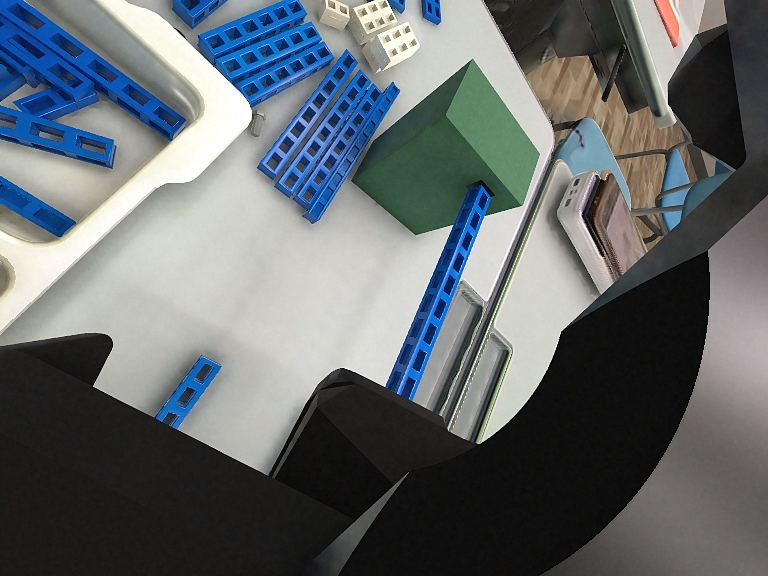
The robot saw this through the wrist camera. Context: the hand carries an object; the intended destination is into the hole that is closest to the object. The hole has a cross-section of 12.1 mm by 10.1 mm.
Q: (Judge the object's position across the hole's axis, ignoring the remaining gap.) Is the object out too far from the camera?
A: No

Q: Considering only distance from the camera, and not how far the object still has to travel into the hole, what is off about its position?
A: It is too close to the camera

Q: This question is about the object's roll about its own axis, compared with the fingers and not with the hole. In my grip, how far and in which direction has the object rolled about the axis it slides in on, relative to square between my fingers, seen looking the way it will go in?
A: 34° clockwise

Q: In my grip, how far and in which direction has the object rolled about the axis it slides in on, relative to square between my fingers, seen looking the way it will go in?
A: 34° clockwise

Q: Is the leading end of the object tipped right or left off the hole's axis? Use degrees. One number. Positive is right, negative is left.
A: 1

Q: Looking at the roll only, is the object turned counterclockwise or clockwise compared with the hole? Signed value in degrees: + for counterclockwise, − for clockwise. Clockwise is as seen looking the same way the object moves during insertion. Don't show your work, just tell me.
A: -6
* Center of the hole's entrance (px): (480, 190)
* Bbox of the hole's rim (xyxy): [465, 179, 495, 201]
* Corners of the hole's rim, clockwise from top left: (465, 186), (481, 179), (495, 195), (479, 201)
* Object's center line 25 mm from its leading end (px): (463, 234)
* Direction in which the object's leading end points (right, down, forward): [0.41, -0.86, 0.29]
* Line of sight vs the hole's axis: 50 degrees
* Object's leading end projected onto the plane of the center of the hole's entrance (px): (482, 187)
